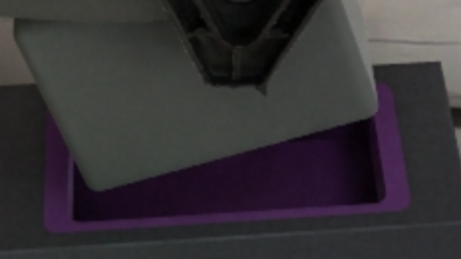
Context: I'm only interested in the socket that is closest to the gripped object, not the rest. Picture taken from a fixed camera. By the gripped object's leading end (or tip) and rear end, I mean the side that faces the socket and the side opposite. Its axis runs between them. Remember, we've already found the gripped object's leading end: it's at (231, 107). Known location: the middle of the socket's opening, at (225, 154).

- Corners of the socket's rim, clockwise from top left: (69, 108), (370, 90), (387, 202), (67, 223)
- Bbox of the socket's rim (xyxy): [67, 90, 387, 223]
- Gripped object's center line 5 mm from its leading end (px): (225, 93)
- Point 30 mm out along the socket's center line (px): (222, 58)
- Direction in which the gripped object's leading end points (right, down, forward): [0.24, 0.77, 0.59]
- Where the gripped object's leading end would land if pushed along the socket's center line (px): (232, 143)
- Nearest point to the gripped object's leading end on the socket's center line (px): (224, 118)
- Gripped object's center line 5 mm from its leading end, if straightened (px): (231, 92)
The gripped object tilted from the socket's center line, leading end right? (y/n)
Yes
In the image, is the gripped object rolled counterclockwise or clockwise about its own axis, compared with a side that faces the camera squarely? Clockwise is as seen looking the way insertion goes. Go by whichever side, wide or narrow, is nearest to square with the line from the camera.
Clockwise
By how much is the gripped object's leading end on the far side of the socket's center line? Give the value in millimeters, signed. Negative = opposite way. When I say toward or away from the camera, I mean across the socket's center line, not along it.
3
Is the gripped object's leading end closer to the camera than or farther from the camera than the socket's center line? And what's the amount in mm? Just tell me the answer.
3 mm farther
